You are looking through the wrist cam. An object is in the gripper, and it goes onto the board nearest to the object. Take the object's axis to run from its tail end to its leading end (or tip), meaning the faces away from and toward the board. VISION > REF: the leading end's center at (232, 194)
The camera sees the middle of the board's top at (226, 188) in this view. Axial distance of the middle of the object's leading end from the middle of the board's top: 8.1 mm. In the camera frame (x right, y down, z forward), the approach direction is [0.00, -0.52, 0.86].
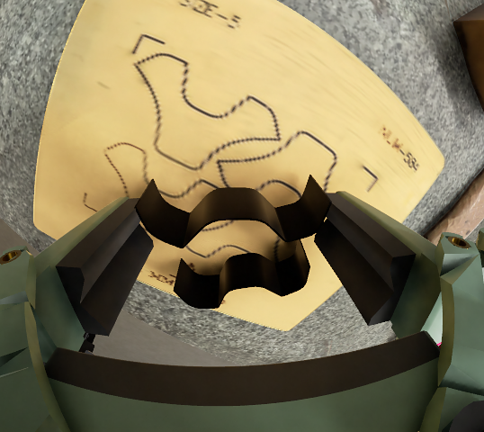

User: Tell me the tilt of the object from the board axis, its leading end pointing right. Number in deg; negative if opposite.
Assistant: -2

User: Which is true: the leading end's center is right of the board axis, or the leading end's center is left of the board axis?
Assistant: right

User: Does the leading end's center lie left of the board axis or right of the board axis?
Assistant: right

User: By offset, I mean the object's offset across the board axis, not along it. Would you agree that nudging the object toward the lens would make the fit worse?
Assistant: Yes

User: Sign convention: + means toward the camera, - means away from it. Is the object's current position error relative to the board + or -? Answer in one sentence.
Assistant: The error is +.
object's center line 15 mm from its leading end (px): (233, 212)
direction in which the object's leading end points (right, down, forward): [-0.02, -0.53, 0.85]
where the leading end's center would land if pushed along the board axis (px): (232, 186)
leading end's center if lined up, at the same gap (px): (226, 196)
